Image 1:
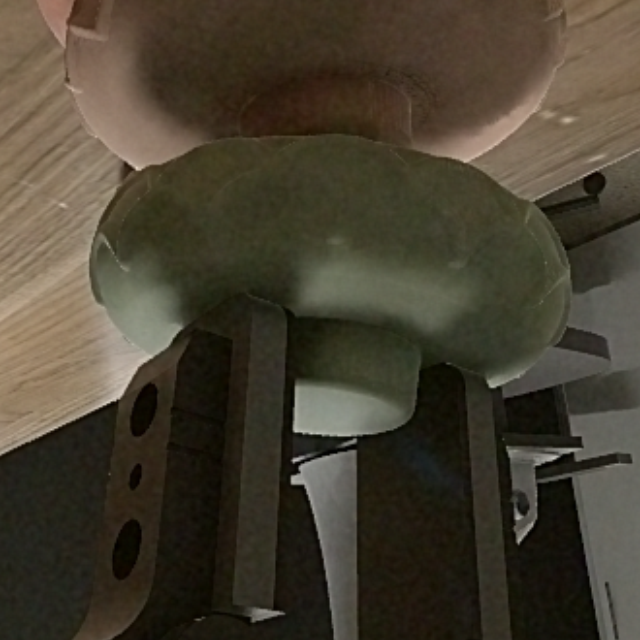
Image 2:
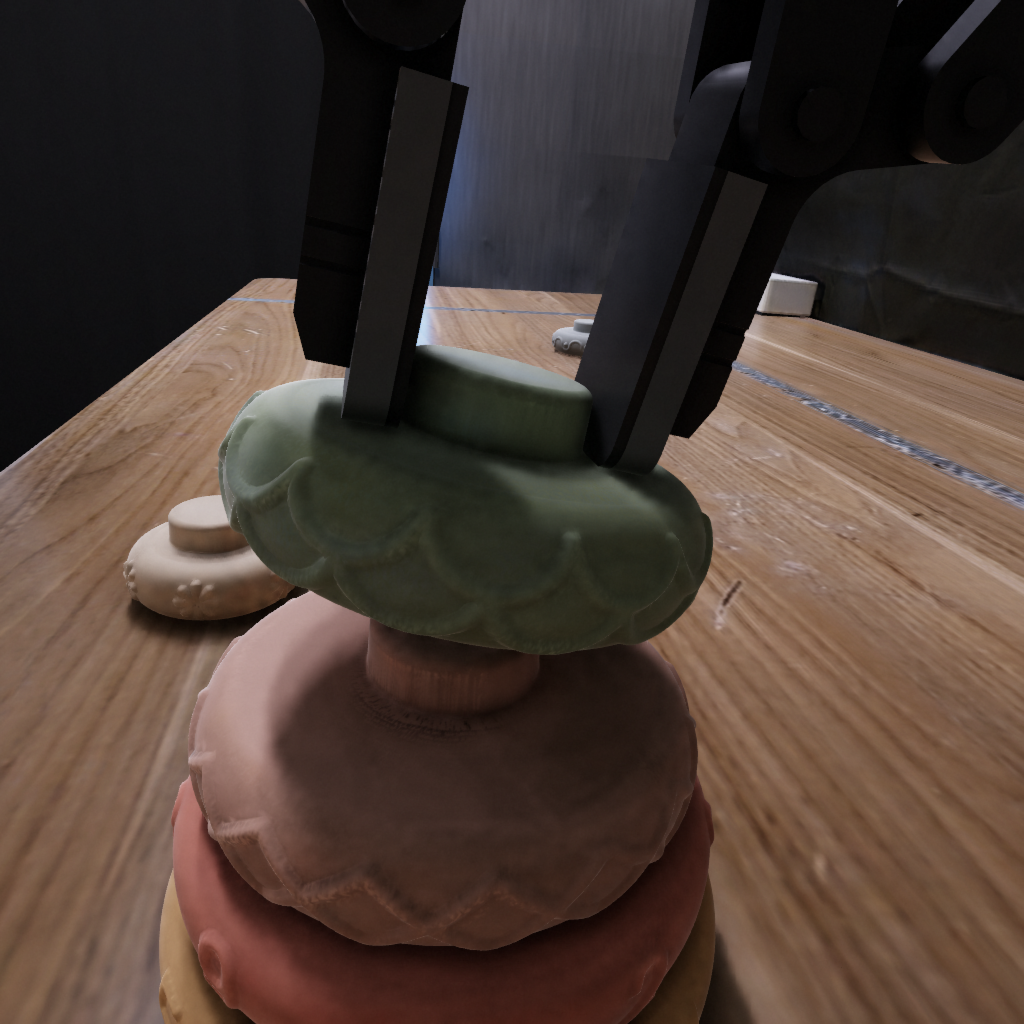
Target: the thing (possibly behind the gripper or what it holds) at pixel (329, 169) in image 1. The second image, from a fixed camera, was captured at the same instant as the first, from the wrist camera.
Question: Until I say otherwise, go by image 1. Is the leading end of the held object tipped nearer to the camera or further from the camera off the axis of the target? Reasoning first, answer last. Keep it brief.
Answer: If it were straight, the held object would be seen about 69° from end-on
It's seen about 64° from end-on
Its rear end leans 69 - 64 = 5° nearer to the camera, so its leading end points further from the camera
Answer: Further
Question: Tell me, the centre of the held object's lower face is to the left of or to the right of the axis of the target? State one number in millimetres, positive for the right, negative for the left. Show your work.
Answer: Leading end at (336, 237), target at (329, 169)
Gap along the axis ≈ 11.0 mm
Pushed straight on, it lands at (329, 169)
Its miss has a component of 0.4 px to the left
Scale that way ≈ 6.65 px/mm
Offset = 0.4 / 6.65 = 0.1 mm
Answer: -0.1
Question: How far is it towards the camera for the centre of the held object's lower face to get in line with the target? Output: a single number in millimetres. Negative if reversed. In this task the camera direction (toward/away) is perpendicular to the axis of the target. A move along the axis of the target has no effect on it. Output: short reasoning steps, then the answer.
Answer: Image 1: leading end at (336, 237), target at (329, 169)
Image 2: leading end at (459, 546), target at (456, 611)
Let g be the gap along the axis, d the offset away from image 1's camera, and s the offset to the right in image 1
s ≈ -0.1 mm
In image 1 it looks 9.9 mm out along the axis: 0.91 g + 0.42 d = 9.9
In image 2 it looks 0.1 mm across the axis (right is positive): -0.74 d - 0.67 s = 0.1
Solving: g = 10.9 mm, d = 0.0 mm
Answer: 0.0
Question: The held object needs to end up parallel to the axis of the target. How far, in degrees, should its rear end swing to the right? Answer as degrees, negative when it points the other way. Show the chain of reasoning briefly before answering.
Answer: Leading end at (336, 237)
20 mm back along its center line: (323, 367)
If it were straight, that would be at (350, 370)
The difference has a component of 25.5 px to the left
At about 7.21 px/mm, that's 25.5 / 7.21 = 3.5 mm
Its rear end leans asin(3.5 / 20) = 10° that way, so its leading end points to the right
Answer: 10
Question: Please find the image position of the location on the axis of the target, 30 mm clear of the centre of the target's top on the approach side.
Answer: (349, 363)
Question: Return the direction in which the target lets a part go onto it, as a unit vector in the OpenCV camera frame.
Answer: [-0.11, -0.93, 0.36]
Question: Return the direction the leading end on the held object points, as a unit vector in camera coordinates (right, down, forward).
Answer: [0.07, -0.90, 0.44]
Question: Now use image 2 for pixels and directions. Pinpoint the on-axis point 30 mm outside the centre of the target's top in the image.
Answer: (464, 419)
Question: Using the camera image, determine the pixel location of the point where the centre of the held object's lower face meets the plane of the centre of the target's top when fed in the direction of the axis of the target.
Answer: (456, 612)
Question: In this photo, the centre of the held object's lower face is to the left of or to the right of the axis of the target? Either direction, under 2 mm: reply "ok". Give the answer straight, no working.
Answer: ok
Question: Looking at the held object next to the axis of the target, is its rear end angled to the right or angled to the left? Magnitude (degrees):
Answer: 10 degrees right
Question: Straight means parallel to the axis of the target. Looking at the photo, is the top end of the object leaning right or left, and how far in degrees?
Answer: Right, 10°
